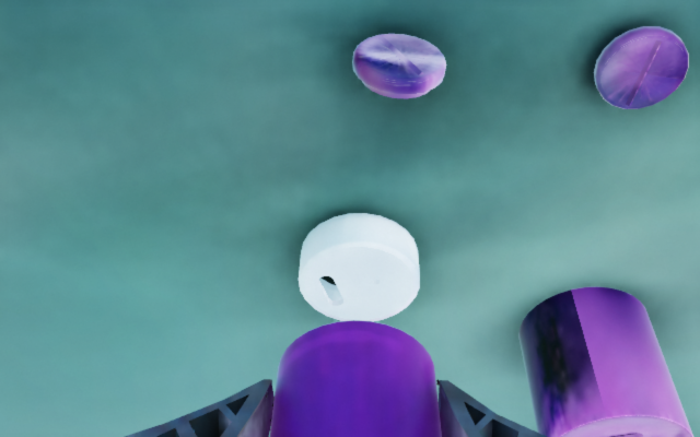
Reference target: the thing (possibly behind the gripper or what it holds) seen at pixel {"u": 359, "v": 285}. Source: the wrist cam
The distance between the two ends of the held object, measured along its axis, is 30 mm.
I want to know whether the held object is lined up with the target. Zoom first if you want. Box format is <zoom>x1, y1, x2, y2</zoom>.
<zoom>210, 127, 520, 437</zoom>
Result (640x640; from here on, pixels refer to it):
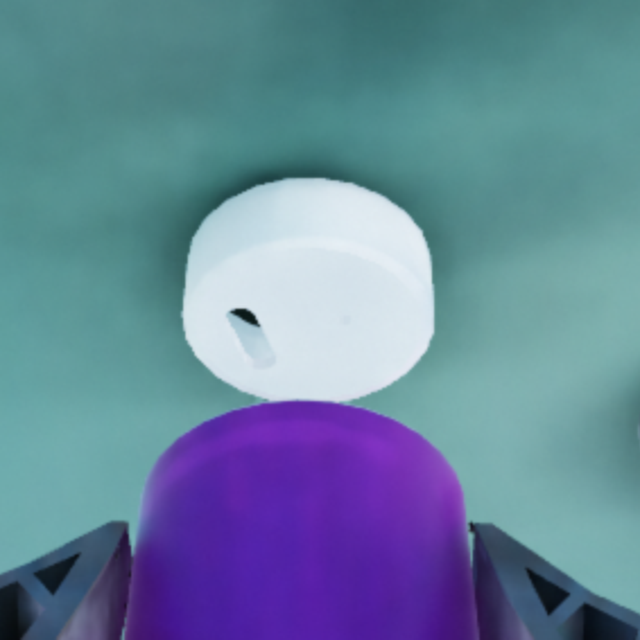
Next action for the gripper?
Swing the held object's back end 5 degrees away from the viewer, pivoting on its leading end. Move the held object 4.1 mm toward the viewer. Then push it straight on.
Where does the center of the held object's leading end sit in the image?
(302, 511)
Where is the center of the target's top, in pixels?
(308, 327)
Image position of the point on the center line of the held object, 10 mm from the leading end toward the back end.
(301, 610)
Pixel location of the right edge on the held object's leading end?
(464, 512)
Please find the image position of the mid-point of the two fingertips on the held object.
(303, 617)
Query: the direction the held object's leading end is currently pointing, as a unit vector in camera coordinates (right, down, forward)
[0.01, -0.61, 0.79]
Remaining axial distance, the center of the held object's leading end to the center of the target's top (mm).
17.1 mm
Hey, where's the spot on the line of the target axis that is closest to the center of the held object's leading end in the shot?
(307, 482)
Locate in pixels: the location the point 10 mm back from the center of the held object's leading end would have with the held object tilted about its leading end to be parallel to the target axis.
(301, 616)
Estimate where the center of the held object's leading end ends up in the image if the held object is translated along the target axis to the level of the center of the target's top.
(304, 357)
